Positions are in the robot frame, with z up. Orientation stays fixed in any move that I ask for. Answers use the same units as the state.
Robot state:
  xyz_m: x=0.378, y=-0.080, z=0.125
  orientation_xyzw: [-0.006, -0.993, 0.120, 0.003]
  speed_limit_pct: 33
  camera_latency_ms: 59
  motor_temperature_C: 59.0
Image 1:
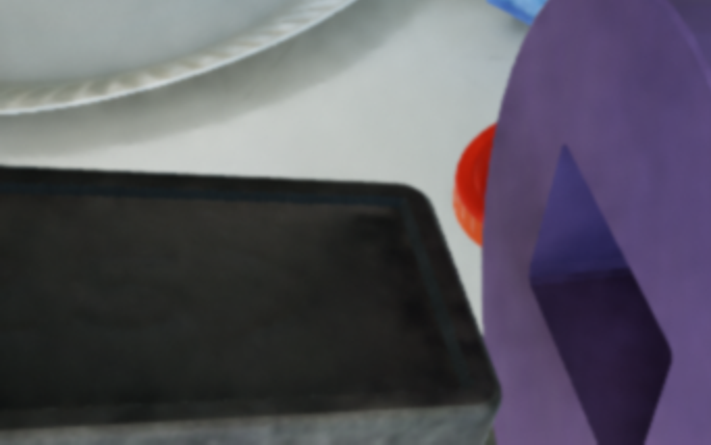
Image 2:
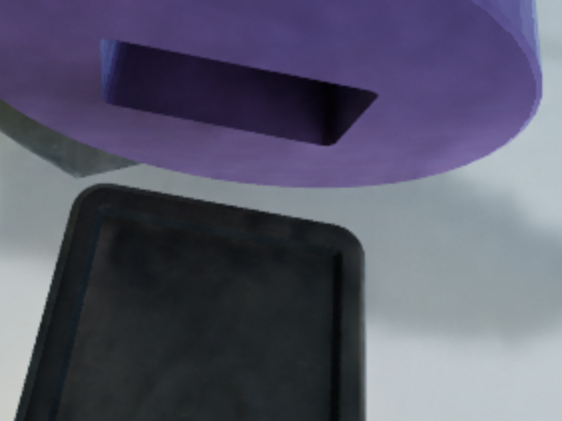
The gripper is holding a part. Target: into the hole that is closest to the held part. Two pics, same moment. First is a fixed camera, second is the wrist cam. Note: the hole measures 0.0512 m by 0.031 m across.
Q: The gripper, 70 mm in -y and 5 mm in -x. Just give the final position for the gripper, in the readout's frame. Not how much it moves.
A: x=0.373, y=-0.150, z=0.125
